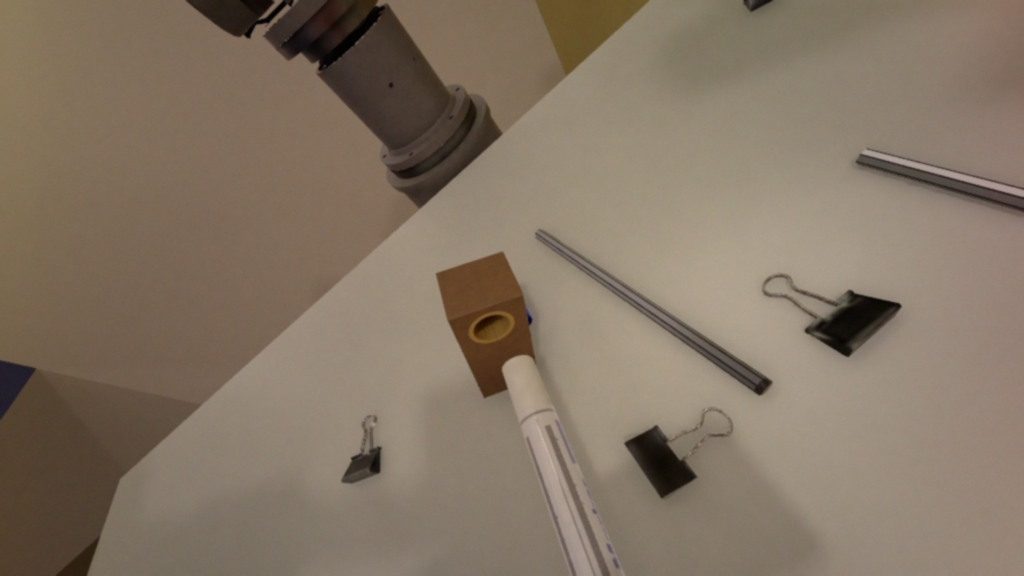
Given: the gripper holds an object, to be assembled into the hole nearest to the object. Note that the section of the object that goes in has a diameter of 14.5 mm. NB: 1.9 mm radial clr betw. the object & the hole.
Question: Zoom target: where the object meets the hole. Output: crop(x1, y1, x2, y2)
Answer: crop(390, 270, 650, 530)
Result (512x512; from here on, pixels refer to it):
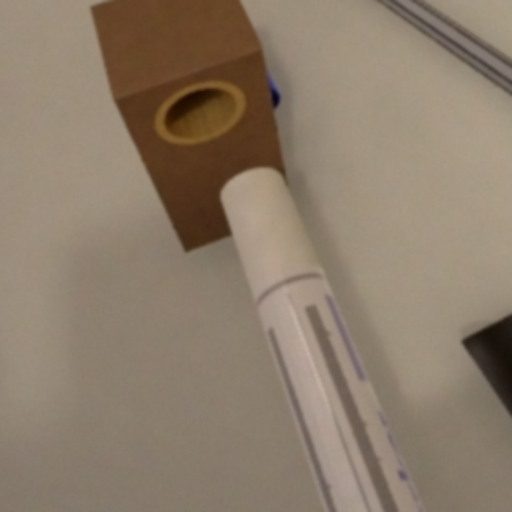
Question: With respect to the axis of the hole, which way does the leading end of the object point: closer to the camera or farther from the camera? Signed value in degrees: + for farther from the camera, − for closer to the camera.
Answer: +1
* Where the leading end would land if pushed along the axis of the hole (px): [221, 109]
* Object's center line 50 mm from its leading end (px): [340, 422]
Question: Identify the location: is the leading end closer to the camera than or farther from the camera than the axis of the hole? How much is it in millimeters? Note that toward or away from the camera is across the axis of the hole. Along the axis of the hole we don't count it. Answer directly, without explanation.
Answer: Farther, 1.0 mm
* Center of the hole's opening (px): [200, 114]
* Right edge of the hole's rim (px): [236, 100]
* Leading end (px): [250, 186]
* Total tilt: 1°
